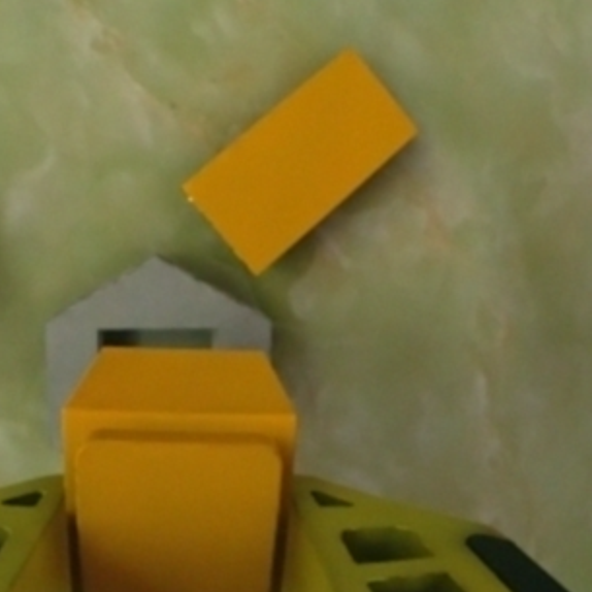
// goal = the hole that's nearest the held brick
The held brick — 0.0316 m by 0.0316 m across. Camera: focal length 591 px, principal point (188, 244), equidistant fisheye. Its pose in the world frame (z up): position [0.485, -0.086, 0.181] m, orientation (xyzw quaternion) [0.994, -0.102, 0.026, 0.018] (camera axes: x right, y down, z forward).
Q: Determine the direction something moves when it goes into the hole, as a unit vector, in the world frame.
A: [0.00, 0.00, -1.00]

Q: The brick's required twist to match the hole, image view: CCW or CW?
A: CCW

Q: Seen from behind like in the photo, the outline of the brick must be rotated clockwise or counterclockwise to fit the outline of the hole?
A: counterclockwise

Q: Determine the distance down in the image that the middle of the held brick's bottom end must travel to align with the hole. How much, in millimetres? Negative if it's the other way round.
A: 4.1

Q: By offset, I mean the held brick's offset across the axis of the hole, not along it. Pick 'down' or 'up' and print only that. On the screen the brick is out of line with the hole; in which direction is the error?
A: up

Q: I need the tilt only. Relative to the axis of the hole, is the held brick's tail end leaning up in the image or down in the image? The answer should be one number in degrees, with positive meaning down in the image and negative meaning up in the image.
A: 1

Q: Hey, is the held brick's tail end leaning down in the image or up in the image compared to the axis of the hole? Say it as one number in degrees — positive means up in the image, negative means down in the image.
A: -1

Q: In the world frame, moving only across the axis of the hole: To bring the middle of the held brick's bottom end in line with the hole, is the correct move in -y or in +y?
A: -y

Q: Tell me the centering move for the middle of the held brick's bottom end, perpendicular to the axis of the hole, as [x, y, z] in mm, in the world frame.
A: [-5.1, -3.2, 0.0]

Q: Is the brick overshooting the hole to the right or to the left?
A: right

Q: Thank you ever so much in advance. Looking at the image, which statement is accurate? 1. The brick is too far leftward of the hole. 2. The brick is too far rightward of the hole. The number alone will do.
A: 2

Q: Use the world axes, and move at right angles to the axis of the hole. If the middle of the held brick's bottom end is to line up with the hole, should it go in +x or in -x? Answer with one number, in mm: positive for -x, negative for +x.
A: 5.1

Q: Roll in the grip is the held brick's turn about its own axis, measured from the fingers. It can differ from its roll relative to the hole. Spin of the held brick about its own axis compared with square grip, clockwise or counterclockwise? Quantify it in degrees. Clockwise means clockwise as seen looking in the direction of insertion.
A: Clockwise, 1°

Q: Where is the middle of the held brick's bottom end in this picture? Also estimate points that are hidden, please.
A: (181, 425)

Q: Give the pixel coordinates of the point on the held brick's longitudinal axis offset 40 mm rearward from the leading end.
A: (177, 522)

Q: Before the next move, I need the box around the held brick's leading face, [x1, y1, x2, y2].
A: [102, 346, 263, 495]

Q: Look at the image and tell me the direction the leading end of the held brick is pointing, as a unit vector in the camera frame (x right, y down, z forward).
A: [0.00, -0.05, 1.00]

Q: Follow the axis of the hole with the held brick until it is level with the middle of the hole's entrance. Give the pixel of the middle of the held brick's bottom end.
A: (174, 372)

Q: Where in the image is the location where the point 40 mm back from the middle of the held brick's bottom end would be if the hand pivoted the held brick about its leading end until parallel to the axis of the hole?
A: (194, 518)
